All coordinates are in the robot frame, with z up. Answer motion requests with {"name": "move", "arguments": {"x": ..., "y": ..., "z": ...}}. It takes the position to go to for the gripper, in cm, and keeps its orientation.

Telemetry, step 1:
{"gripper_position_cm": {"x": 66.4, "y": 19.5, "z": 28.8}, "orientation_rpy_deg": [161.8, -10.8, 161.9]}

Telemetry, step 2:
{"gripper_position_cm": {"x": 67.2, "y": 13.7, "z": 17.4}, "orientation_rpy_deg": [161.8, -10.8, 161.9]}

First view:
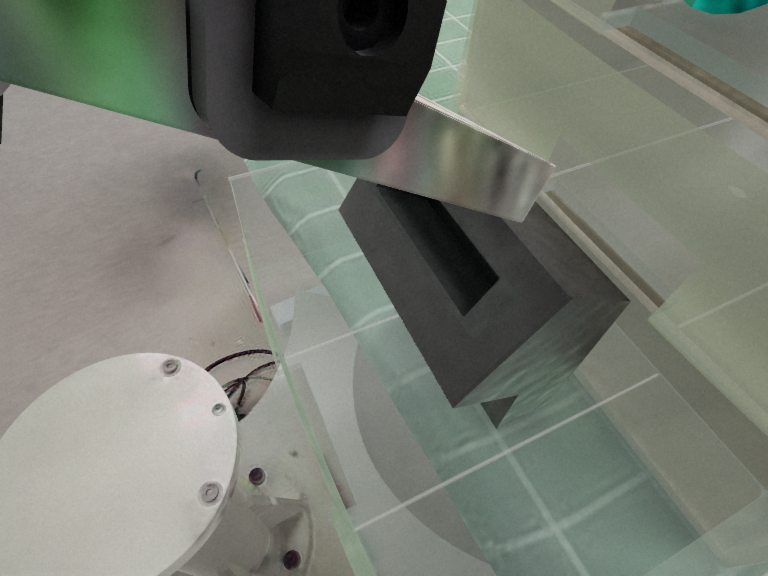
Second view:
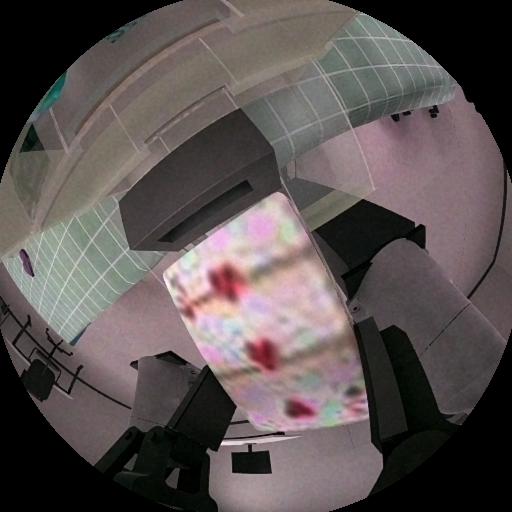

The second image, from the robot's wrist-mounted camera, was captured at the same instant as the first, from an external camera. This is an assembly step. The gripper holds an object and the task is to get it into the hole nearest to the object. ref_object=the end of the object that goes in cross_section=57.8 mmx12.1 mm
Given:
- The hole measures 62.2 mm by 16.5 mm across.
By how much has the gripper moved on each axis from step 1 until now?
{"x": 0.8, "y": -5.8, "z": -11.4}
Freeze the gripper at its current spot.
{"name": "move", "arguments": {"x": 67.2, "y": 13.7, "z": 17.4}}
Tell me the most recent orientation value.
[161.8, -10.8, 161.9]
